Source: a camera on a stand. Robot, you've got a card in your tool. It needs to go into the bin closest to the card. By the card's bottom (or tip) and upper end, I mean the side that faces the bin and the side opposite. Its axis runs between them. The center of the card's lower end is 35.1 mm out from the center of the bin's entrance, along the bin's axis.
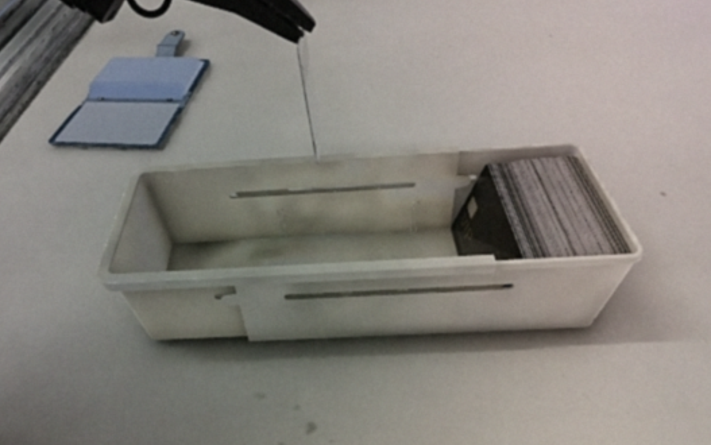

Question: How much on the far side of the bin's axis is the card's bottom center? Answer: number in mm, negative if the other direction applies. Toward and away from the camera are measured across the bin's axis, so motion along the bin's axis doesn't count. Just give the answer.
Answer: 16.2
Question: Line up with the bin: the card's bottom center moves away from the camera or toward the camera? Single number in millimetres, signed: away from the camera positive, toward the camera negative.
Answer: -16.2
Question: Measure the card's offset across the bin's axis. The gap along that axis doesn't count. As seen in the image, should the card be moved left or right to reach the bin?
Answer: Right
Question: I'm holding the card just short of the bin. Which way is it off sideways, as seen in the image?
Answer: Left.
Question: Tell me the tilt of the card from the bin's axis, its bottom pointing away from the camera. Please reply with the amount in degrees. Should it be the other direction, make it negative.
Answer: -16
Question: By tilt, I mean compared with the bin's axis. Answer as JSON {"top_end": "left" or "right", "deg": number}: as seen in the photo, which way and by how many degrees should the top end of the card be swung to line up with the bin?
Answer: {"top_end": "right", "deg": 6}
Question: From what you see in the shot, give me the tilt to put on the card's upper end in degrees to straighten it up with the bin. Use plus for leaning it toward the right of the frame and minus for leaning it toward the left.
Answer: 6°
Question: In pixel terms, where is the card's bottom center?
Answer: (318, 138)
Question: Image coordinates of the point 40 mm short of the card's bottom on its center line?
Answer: (305, 62)
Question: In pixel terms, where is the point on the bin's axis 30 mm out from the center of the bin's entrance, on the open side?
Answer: (358, 162)
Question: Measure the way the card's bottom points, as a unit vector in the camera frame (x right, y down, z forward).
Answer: [0.18, 0.86, 0.47]
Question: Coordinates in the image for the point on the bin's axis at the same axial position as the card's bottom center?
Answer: (358, 154)
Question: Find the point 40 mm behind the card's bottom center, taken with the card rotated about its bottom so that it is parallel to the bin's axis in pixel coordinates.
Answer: (314, 68)
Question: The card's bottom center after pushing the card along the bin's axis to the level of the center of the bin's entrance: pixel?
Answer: (322, 190)
